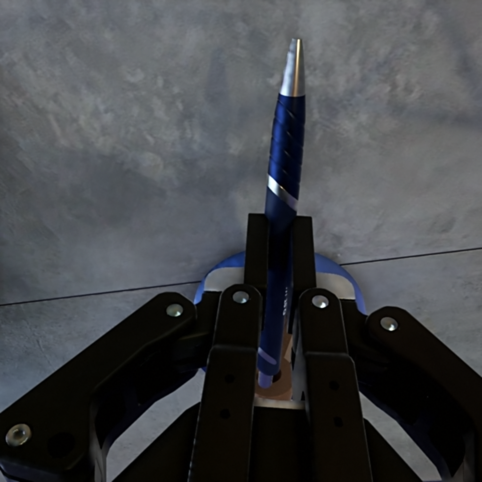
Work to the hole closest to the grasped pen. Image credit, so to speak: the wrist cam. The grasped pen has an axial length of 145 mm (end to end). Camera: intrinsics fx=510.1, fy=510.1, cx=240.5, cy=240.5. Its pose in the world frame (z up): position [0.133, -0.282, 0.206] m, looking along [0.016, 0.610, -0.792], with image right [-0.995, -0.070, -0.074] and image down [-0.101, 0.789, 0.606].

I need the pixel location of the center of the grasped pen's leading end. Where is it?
(264, 384)
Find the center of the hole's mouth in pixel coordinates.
(267, 373)
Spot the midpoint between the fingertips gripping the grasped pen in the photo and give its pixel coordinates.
(278, 235)
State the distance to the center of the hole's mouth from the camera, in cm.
24.9 cm
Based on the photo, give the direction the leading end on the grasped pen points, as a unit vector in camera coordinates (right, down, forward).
[-0.04, 0.84, 0.54]
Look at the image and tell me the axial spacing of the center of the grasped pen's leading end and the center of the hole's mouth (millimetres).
8.2 mm
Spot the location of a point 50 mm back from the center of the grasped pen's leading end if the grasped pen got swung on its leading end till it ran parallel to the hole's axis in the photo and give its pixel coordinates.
(277, 303)
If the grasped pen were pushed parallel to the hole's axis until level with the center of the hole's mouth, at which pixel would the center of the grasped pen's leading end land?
(263, 395)
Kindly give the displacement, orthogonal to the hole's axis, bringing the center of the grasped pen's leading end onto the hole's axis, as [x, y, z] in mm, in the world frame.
[-1.8, 0.0, -12.5]
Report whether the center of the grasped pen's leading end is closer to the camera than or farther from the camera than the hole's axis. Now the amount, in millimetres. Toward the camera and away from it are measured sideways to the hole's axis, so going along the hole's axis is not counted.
Closer, 12.7 mm
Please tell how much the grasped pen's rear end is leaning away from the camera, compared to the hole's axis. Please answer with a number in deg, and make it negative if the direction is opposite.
4
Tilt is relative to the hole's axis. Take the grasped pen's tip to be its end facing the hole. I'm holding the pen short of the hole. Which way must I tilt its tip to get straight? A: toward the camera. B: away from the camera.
B
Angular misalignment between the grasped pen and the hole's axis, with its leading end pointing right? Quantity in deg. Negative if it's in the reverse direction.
3
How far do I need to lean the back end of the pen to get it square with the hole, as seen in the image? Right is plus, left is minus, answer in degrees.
3°
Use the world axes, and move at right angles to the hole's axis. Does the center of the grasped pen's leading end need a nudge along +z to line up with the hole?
No
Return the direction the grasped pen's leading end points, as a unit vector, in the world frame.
[-0.04, 1.00, 0.08]
